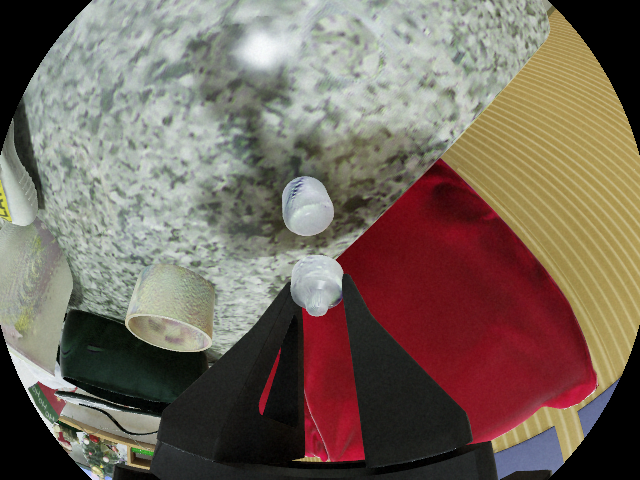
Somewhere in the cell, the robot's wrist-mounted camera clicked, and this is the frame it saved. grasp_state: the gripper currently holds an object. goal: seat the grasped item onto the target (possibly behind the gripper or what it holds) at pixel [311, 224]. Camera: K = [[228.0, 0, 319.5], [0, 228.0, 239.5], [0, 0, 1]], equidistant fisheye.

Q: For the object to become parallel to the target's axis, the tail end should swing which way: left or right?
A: Right
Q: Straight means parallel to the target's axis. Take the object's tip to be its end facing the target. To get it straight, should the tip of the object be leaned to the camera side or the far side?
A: Lean it 10.3° to the camera side.
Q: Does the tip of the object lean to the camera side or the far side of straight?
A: It leans to the far side, by 10.3°.
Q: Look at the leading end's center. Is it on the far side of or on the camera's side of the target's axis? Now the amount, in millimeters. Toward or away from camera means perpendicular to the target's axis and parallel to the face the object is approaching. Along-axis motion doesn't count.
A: 0 mm
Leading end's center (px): (317, 273)
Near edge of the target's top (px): (308, 212)
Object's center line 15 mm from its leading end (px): (317, 299)
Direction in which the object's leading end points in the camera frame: [0.01, -0.59, 0.81]
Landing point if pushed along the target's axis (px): (307, 226)
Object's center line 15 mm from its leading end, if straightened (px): (324, 302)
